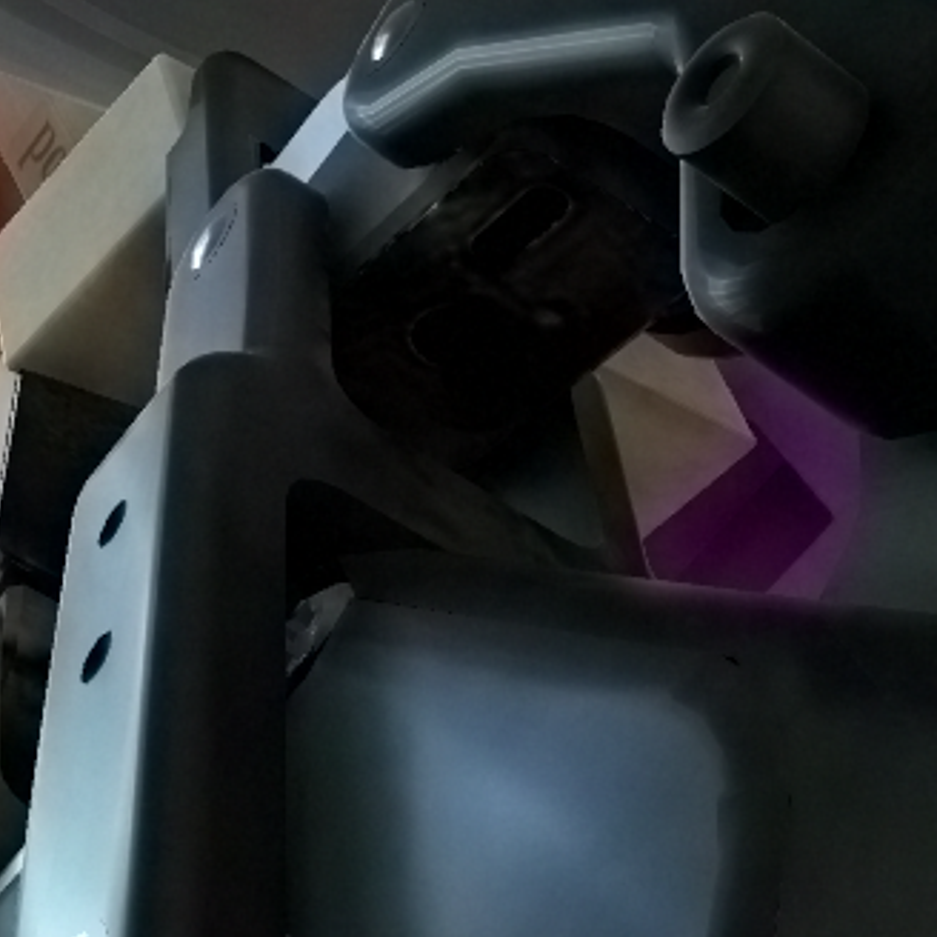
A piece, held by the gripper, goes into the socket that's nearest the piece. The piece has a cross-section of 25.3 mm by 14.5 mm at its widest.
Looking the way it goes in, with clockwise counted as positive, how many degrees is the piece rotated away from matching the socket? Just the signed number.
+10
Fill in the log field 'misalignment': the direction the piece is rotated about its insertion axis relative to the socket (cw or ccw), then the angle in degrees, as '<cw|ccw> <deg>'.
cw 10
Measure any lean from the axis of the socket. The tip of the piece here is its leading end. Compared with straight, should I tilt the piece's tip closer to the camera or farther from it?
Farther from the camera.
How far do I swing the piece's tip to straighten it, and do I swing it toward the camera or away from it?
4°, away from the camera
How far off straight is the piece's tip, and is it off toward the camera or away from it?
4°, toward the camera
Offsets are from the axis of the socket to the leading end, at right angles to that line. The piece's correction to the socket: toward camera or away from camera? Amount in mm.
Toward camera, 7 mm.
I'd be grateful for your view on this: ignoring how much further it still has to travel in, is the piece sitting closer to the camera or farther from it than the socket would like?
farther
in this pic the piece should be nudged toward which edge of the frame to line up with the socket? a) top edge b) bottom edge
b
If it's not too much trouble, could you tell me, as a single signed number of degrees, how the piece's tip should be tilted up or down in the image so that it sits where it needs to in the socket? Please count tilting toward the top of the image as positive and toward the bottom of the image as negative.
+2°
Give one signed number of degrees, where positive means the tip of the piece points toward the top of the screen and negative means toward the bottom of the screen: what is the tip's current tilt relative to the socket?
-2
